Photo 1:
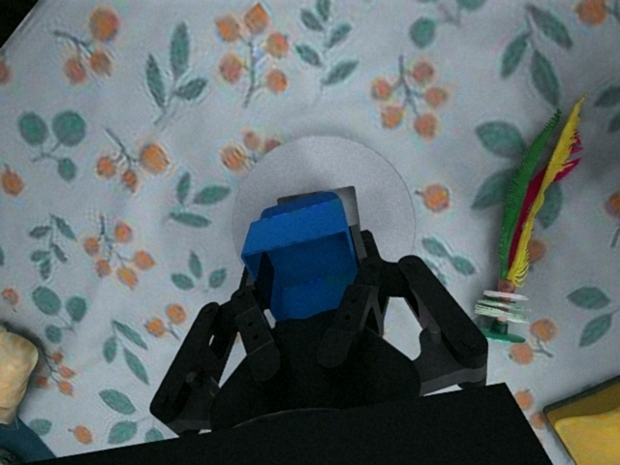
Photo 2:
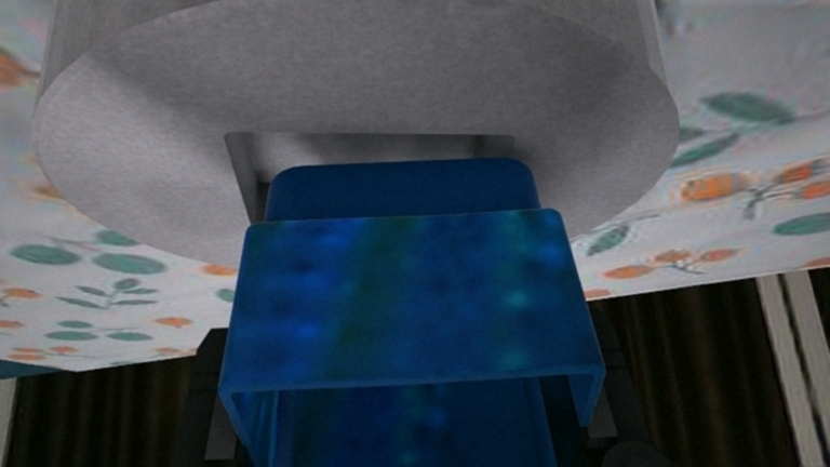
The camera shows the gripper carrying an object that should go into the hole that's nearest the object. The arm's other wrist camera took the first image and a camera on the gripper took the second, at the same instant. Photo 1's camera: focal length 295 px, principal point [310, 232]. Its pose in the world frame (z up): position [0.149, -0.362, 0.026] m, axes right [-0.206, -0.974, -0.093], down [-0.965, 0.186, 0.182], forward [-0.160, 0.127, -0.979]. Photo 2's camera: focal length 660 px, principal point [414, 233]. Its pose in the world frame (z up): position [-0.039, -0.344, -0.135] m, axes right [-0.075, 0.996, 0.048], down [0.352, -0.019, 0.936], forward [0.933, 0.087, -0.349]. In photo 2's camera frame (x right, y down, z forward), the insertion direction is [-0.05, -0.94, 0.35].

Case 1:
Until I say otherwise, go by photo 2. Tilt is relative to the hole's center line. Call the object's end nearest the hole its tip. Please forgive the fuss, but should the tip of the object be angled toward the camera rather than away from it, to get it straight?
Yes
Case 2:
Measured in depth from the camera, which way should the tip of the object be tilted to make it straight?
Toward the camera
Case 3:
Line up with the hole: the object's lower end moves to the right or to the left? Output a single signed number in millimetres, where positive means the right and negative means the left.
-8.4
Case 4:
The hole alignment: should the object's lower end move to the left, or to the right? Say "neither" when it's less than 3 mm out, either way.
left
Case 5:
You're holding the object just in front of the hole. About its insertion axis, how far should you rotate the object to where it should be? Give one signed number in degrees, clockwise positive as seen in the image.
+6°
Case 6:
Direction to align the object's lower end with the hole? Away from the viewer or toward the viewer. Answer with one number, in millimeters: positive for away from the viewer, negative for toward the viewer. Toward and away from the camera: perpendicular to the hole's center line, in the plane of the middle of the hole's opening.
-2.3
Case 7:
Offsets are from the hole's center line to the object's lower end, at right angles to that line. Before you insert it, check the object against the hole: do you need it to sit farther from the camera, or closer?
Closer
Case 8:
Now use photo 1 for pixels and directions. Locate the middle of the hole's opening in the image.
[321, 230]
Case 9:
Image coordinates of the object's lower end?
[308, 233]
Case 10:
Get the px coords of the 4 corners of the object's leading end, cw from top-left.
[256, 210], [337, 188], [355, 254], [284, 271]
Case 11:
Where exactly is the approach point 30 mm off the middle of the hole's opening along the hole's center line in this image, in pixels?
[318, 238]
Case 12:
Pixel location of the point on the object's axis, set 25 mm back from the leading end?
[308, 253]
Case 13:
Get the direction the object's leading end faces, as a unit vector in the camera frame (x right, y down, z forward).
[-0.02, -0.53, 0.85]
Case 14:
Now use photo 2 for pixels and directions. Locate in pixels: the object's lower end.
[404, 251]
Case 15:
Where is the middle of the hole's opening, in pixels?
[368, 194]
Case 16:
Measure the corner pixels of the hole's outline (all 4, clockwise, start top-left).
[220, 130], [520, 135], [466, 237], [255, 238]
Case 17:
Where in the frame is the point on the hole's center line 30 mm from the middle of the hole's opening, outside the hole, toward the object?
[371, 313]
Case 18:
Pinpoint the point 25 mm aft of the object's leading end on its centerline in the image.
[409, 337]
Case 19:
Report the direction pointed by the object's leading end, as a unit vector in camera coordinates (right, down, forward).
[-0.05, -0.73, 0.68]
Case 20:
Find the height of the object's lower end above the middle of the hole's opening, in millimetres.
14.6
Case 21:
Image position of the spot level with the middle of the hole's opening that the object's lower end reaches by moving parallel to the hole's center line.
[402, 196]
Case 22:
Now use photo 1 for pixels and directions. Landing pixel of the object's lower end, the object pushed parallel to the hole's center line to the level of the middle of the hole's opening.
[310, 230]
